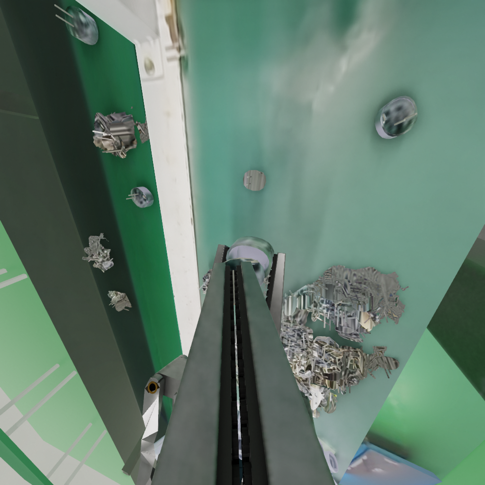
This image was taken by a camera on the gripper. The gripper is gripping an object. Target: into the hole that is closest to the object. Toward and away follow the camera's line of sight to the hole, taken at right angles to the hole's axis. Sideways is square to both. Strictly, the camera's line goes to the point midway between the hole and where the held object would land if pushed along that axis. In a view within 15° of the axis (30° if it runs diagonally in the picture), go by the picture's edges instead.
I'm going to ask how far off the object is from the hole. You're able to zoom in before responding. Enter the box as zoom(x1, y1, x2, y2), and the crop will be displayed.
zoom(210, 200, 310, 300)
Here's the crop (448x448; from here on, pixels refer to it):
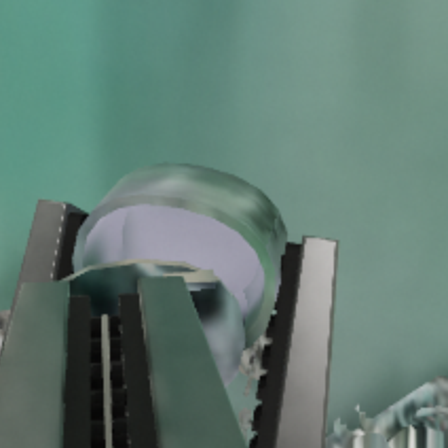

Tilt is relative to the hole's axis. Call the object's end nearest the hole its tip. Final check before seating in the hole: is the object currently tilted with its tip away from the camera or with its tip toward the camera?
It is tilted with its tip 10° away from the camera.

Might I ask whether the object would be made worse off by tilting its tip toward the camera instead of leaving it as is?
No

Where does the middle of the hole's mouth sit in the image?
[170, 280]

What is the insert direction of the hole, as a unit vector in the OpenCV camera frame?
[0.28, -0.37, 0.89]

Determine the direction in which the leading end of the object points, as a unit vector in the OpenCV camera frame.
[-0.07, -0.35, 0.94]

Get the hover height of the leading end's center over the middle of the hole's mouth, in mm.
14.6 mm

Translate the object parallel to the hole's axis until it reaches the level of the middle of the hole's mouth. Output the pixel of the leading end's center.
[170, 279]
